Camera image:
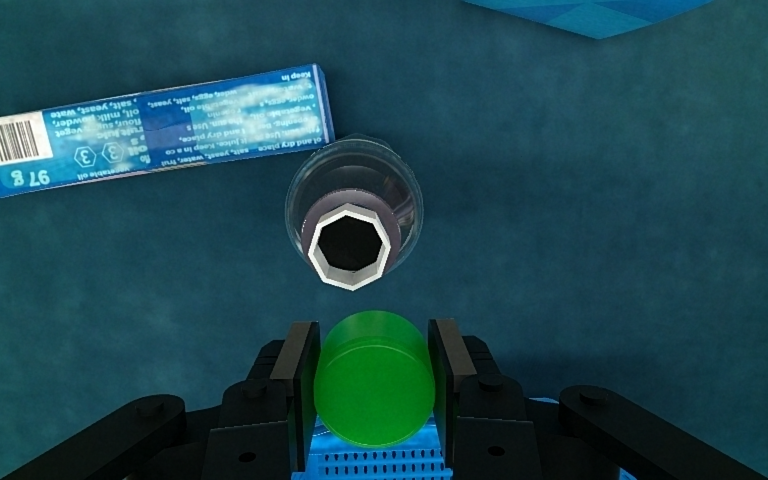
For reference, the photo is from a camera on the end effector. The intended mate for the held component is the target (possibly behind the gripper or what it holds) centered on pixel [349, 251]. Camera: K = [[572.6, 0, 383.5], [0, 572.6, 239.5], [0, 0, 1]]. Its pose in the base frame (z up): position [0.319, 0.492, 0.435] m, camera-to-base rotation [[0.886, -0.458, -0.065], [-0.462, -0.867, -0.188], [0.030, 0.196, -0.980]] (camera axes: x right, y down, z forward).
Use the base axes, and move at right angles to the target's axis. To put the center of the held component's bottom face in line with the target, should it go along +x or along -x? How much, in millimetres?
5.8 mm +x

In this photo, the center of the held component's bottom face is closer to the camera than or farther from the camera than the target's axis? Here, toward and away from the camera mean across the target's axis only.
Farther

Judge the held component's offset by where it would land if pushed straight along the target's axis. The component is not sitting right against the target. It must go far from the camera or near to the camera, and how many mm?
Near to the camera, by 26.6 mm.

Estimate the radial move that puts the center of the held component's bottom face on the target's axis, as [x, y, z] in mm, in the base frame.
[5.8, 27.2, 0.0]

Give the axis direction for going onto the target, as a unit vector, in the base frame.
[0.00, 0.00, -1.00]

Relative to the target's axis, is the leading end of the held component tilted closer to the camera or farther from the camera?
Closer

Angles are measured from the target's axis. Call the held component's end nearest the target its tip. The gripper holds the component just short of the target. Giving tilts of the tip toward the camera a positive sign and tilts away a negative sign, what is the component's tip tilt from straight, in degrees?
+2°

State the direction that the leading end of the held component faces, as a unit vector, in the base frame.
[0.04, 0.03, -1.00]

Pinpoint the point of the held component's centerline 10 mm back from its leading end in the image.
(374, 379)

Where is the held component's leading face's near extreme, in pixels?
(376, 310)

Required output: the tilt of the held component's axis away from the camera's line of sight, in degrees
26

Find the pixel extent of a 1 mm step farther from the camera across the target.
3.2

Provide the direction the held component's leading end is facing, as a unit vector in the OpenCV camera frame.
[-0.01, -0.24, 0.97]

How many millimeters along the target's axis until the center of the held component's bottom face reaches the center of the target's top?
Unclear when looking along the axis: probably 9 to 28 mm. A side view would help.

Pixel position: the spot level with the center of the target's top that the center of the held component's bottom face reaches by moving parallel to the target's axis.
(373, 333)

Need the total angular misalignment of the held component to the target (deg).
3
